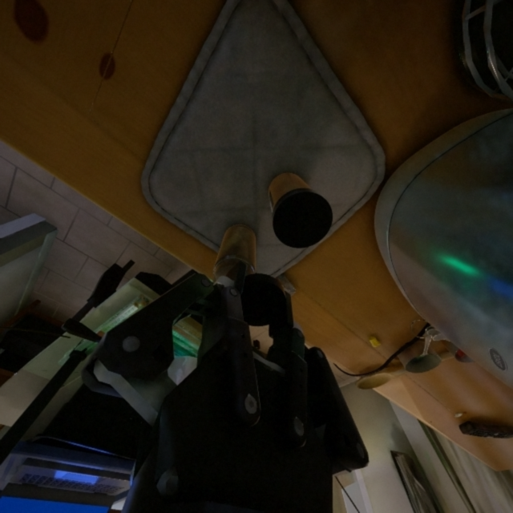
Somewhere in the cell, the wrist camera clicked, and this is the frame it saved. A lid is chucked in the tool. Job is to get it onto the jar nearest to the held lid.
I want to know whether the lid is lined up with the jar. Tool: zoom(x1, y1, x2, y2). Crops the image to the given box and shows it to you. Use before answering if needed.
zoom(160, 210, 340, 390)
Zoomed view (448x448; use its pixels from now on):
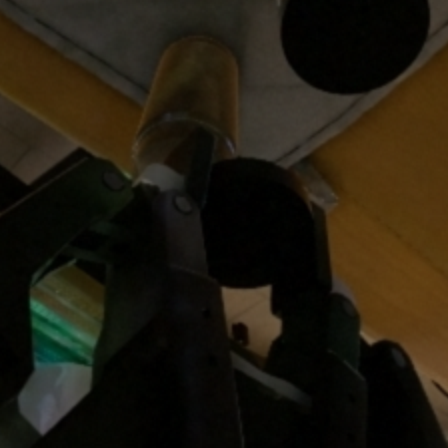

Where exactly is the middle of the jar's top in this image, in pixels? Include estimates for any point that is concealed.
(181, 179)

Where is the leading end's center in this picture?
(243, 215)

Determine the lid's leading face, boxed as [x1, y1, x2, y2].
[176, 156, 310, 267]

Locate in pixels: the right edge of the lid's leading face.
(310, 219)

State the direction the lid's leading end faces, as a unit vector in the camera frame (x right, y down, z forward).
[-0.02, -0.42, 0.91]

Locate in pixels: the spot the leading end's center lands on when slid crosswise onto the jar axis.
(175, 214)

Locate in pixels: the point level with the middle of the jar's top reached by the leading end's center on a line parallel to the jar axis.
(243, 180)

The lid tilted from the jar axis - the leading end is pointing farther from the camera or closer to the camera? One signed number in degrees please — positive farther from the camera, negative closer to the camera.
7

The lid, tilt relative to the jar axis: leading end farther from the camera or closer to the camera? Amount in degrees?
7 deg farther
